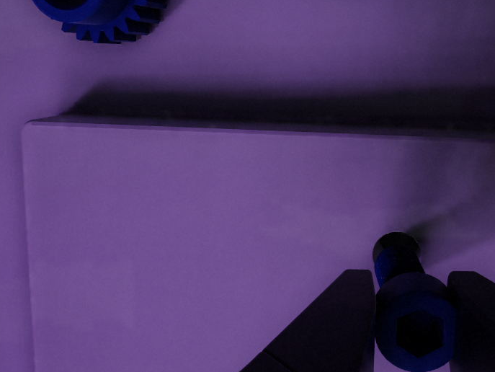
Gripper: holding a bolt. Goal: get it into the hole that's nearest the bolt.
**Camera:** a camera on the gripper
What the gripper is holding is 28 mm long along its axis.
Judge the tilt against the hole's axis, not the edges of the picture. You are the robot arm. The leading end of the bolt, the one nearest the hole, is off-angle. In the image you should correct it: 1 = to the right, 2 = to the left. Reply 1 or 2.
1

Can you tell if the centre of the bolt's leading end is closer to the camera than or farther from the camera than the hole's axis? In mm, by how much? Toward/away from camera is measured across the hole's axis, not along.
Farther, 0.7 mm

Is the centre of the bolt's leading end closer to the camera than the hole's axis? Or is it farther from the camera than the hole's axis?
Farther

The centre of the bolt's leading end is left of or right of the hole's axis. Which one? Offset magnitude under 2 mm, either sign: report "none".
none

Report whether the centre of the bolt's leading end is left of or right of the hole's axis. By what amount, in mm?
Right, 0.3 mm

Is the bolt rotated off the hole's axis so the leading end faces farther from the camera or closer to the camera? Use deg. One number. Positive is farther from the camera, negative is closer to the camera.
-1

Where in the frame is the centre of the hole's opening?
[396, 255]

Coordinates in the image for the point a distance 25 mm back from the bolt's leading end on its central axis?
[409, 323]

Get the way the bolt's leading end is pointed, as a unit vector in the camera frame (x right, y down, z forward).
[-0.01, -0.21, 0.98]

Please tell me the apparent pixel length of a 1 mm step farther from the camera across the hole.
5.1

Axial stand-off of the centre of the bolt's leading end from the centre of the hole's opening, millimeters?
4.0 mm

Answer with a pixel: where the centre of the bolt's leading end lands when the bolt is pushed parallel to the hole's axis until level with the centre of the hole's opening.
[397, 259]

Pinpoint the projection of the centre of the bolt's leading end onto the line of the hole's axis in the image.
[395, 261]

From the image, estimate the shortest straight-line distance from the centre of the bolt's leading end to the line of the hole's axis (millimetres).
0.8 mm
